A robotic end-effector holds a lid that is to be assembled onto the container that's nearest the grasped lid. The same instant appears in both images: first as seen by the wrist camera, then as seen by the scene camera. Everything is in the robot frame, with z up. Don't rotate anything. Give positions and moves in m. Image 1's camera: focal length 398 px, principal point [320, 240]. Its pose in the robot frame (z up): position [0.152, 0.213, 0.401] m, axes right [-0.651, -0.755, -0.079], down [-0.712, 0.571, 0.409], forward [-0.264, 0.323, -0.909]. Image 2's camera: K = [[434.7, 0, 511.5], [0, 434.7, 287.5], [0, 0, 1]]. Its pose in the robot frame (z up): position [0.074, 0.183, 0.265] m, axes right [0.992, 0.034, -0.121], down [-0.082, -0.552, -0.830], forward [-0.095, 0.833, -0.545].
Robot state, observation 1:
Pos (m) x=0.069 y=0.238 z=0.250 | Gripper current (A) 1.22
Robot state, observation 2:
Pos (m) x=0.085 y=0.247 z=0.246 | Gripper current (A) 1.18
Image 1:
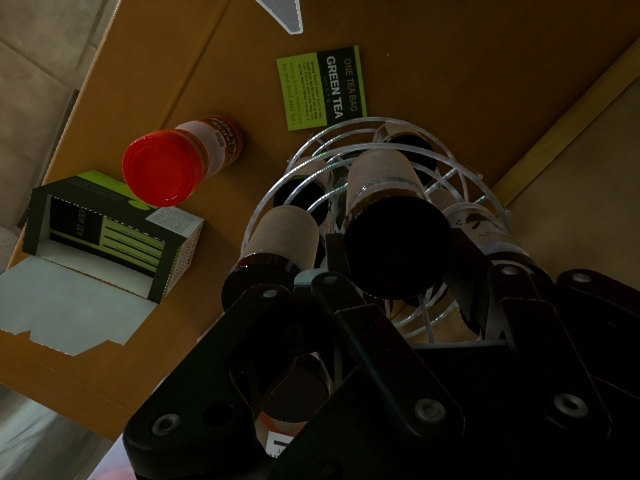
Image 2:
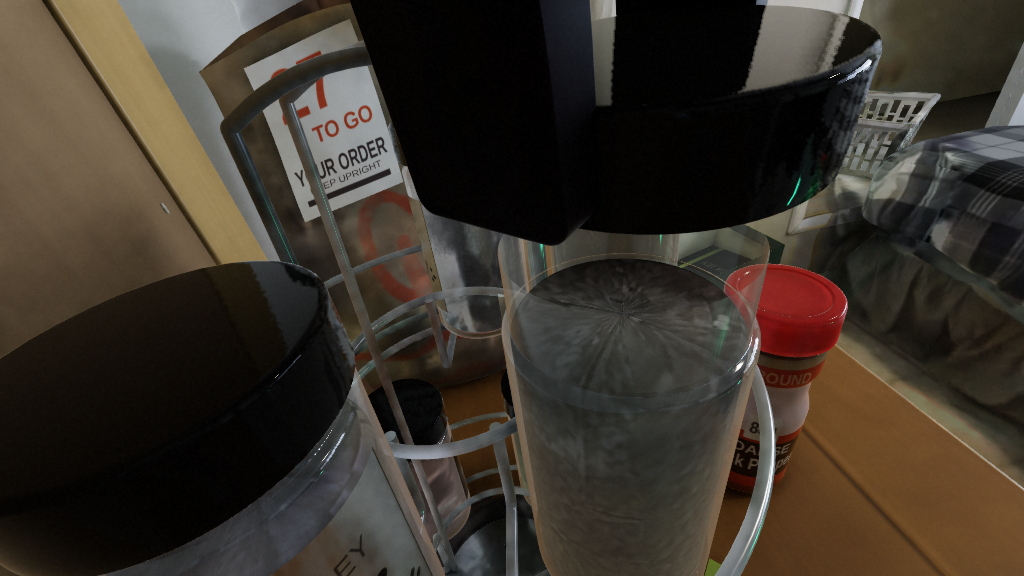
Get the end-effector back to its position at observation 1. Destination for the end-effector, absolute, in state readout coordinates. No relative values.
x=0.069 y=0.238 z=0.250

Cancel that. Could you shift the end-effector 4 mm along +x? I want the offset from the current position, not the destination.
x=0.004 y=0.000 z=0.000

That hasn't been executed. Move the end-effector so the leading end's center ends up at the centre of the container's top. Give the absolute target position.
x=0.082 y=0.247 z=0.218
